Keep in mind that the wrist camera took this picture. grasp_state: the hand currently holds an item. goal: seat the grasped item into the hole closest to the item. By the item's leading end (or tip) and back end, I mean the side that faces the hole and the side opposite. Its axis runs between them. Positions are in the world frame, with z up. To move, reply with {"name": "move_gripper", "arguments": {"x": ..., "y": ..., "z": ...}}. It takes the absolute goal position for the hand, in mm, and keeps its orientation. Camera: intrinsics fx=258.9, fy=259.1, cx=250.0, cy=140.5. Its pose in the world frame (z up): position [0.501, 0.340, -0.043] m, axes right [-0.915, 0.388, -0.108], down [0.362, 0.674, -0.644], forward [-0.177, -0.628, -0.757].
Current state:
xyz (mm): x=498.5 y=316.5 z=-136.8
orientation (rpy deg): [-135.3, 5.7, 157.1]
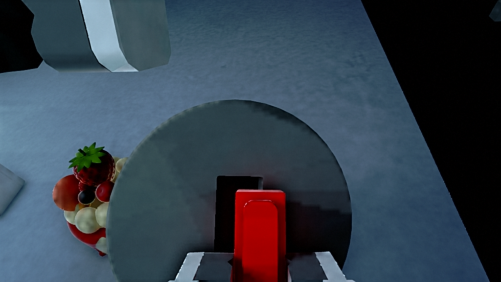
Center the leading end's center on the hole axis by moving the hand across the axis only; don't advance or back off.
{"name": "move_gripper", "arguments": {"x": 503.2, "y": 311.5, "z": -132.6}}
